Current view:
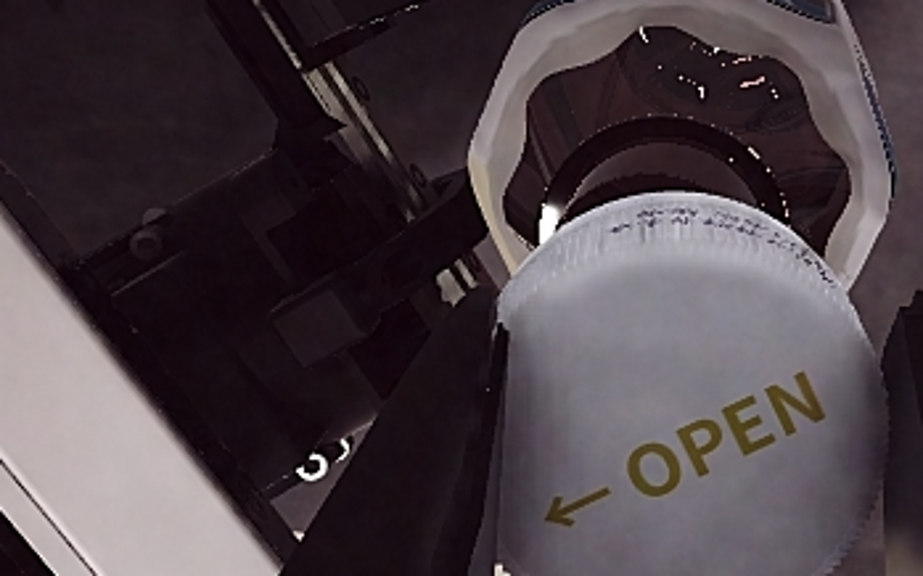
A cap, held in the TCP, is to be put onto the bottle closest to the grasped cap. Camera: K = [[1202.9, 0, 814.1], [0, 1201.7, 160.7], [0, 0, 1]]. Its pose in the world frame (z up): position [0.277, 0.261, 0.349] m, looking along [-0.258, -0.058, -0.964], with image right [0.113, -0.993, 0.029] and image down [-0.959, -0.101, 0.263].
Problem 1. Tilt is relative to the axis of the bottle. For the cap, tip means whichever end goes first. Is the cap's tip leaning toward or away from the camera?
It's leaning away from the camera.
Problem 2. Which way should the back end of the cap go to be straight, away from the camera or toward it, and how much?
Away from the camera, 6 degrees.
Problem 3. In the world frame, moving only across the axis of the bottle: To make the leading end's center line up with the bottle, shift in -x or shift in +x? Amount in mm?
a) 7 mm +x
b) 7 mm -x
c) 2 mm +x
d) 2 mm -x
b
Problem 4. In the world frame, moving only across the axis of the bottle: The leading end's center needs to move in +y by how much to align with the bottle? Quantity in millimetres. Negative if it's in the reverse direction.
5
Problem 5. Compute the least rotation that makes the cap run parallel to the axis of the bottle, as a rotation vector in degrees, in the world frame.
[-6, -5, 0]
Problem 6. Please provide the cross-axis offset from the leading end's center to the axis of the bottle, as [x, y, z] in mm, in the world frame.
[-6.9, 4.9, 0.0]
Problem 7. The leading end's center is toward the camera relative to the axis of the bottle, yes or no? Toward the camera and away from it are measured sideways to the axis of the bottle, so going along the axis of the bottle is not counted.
Yes
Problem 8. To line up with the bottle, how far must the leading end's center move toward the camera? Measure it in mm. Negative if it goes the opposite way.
-8
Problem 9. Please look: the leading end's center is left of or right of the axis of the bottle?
Right
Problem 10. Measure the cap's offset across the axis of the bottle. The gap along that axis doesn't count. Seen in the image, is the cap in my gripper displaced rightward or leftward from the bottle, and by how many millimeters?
Rightward, 4 mm
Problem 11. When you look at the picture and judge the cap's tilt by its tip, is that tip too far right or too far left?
The tip is too far left.
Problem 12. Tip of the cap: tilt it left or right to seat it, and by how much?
Right by 5°
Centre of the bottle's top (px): (653, 278)
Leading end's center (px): (673, 372)
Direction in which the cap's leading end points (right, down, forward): [-0.14, -0.19, 0.97]
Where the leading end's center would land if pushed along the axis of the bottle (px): (702, 223)
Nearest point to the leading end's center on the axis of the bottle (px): (606, 444)
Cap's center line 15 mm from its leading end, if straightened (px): (655, 467)
